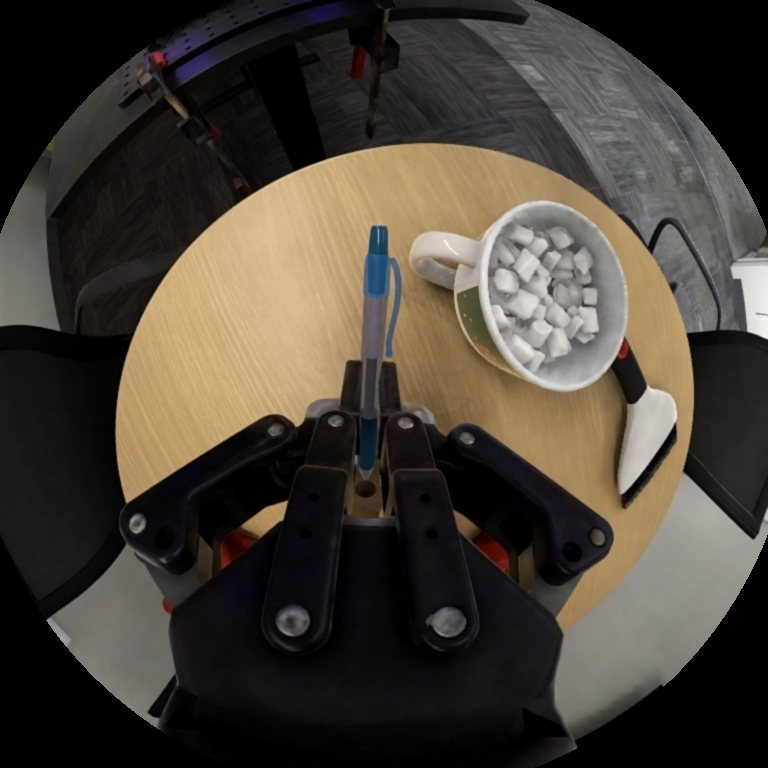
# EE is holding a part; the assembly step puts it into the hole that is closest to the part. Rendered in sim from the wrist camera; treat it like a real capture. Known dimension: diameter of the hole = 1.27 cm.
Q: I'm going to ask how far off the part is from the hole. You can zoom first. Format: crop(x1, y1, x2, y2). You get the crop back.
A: crop(320, 400, 420, 500)
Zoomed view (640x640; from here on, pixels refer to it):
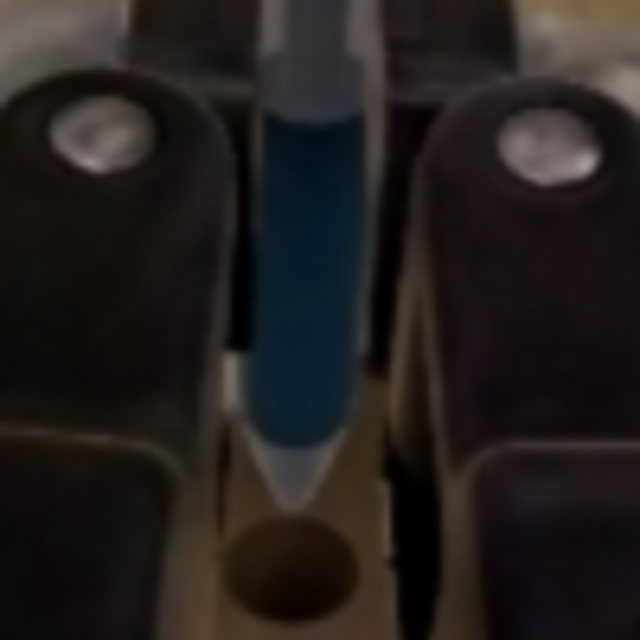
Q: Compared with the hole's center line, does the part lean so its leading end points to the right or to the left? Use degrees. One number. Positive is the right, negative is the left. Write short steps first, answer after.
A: Leading end at (291, 506)
50 mm back along its center line: (312, 110)
If it were straight, that would be at (315, 110)
The difference has a component of 3.3 px to the left
At about 12.99 px/mm, that's 3.3 / 12.99 = 0.3 mm
Its tail end leans asin(0.3 / 50) = 0° that way
Answer: 0
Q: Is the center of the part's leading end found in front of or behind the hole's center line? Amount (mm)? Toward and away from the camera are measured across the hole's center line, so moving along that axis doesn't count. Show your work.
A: Leading end at (291, 506), hole at (290, 569)
Gap along the axis ≈ 1.0 mm
Pushed straight in, it lands at (291, 512)
Its miss has a component of 56.4 px away from the viewer
Scale that way ≈ 8.35 px/mm
Offset = 56.4 / 8.35 = 6.8 mm
Answer: Behind, 6.8 mm
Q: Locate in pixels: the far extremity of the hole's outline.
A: (293, 516)
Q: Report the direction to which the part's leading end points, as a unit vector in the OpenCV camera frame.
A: [-0.08, 0.83, 0.55]
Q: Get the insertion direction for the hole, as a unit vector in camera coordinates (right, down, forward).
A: [-0.08, 0.83, 0.55]
